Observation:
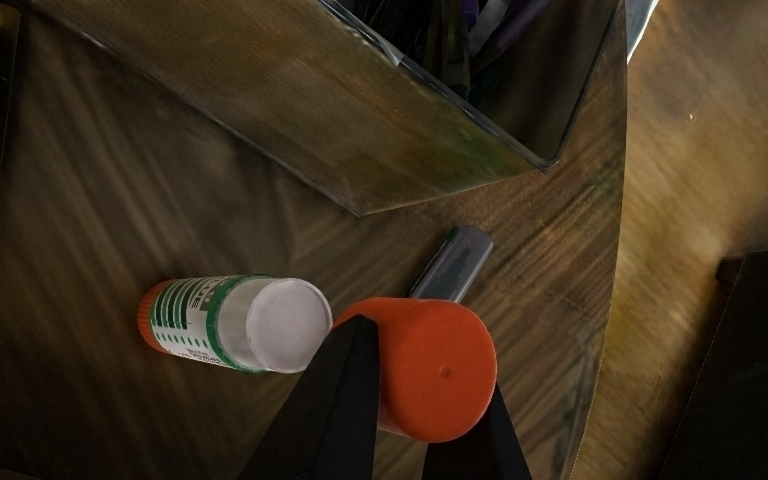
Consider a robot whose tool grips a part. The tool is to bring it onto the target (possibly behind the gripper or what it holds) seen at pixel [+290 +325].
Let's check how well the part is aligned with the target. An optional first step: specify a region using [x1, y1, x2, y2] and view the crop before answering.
[220, 180, 520, 480]
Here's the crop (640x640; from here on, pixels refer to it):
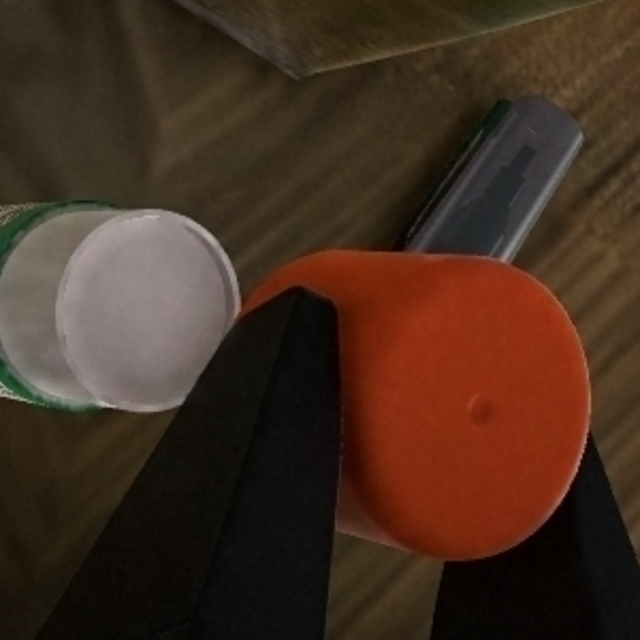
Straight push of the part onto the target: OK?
Not yet. Shift the part 6 mm up in the image and 4 mm closer to the camera. Then guide it straight on.
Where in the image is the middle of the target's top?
(151, 310)
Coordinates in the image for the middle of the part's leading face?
(336, 385)
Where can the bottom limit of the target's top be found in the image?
(138, 413)
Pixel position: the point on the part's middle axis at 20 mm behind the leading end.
(458, 405)
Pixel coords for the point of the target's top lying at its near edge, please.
(55, 298)
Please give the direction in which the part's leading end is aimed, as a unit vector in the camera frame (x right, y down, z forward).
[-0.53, 0.05, 0.85]
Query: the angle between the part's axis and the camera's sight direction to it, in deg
31.7 degrees
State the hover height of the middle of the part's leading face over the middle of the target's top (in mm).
35 mm
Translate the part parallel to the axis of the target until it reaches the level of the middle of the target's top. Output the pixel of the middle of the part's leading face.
(178, 363)
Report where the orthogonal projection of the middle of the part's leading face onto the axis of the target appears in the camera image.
(305, 322)
